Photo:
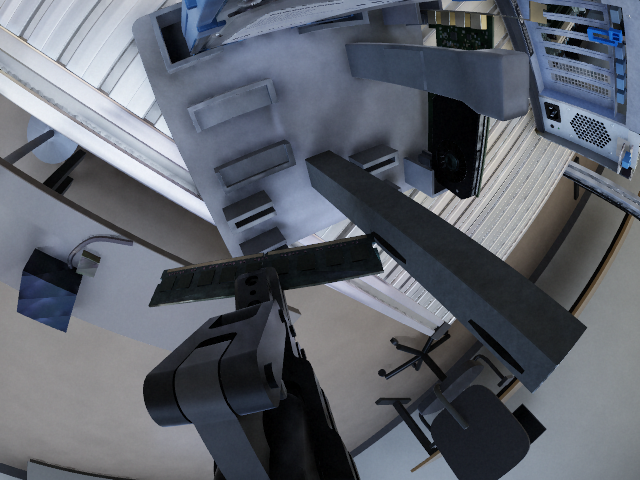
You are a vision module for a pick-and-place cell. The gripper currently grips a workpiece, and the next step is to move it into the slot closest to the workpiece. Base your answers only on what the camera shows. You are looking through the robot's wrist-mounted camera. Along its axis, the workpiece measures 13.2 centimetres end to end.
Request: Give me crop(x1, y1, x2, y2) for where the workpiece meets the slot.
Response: crop(150, 150, 450, 450)
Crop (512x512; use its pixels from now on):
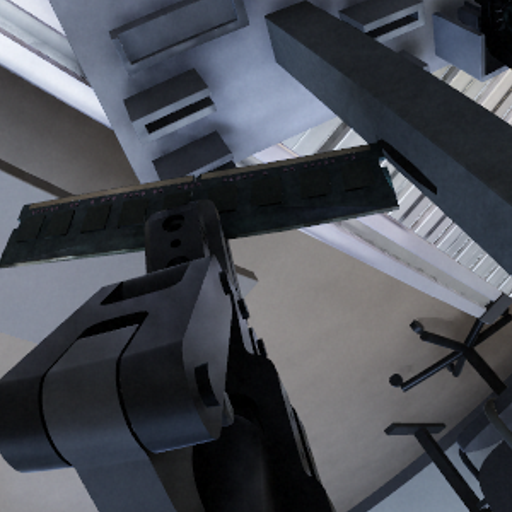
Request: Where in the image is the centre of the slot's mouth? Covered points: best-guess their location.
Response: (404, 163)
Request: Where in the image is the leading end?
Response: (389, 173)
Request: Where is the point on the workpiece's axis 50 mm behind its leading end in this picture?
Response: (228, 201)
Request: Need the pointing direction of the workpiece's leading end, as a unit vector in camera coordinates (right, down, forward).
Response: [0.98, -0.18, -0.08]
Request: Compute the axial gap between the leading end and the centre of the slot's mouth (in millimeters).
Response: 7.7 mm
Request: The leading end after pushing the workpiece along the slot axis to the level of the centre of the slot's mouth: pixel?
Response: (409, 162)
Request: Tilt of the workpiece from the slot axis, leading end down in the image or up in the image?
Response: down
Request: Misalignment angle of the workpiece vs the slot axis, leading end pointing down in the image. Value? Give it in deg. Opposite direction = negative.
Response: 17.0
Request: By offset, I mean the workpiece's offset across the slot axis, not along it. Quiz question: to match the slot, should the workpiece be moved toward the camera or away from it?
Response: Away from it
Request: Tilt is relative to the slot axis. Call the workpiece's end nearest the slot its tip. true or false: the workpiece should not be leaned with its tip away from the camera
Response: false
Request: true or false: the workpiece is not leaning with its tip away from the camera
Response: true
